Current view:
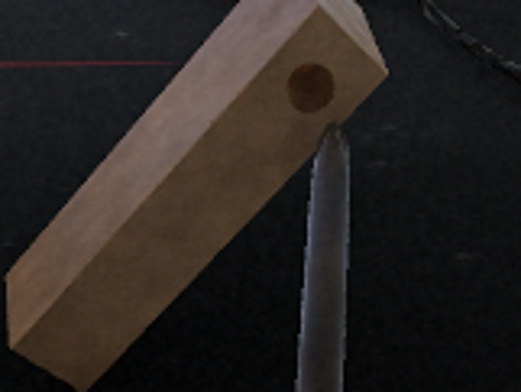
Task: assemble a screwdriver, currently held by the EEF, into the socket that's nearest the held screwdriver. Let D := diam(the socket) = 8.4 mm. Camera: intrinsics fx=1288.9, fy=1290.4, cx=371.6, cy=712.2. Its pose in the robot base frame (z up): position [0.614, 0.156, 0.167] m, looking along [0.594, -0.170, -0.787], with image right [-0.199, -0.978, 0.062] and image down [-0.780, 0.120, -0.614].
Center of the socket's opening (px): (310, 88)
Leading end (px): (333, 123)
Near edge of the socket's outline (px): (302, 64)
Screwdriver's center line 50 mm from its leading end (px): (323, 301)
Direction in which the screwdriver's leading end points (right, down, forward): [0.01, -0.79, 0.61]
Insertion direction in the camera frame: [-0.20, -0.78, 0.59]
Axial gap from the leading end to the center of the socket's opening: 5 mm
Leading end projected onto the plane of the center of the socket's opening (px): (328, 106)
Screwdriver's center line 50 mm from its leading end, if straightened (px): (396, 300)

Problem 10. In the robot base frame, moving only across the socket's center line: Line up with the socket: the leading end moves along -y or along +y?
+y

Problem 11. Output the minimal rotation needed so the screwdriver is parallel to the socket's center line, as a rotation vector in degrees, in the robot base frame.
[0, 0, 12]

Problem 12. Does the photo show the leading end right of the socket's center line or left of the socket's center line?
Right

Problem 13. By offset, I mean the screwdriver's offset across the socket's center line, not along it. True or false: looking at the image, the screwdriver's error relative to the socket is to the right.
True

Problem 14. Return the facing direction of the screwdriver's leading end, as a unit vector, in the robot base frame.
[0.98, -0.21, 0.00]

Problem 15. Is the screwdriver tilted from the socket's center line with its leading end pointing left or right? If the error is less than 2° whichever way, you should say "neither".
Right

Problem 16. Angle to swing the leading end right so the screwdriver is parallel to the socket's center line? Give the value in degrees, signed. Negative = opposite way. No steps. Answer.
-11

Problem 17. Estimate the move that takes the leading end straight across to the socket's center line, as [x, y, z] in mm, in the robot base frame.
[0.0, 3.1, 3.2]

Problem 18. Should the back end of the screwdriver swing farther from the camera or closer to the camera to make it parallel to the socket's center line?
Farther

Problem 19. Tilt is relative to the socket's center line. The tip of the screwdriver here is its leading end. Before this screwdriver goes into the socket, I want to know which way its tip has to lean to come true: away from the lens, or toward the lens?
Toward the lens

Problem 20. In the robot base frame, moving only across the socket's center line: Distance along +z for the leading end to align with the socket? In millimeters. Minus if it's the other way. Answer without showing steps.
3

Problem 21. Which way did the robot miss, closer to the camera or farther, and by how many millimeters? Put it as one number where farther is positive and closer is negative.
+4 mm

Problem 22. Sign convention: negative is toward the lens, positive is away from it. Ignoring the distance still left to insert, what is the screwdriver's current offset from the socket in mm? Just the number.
4
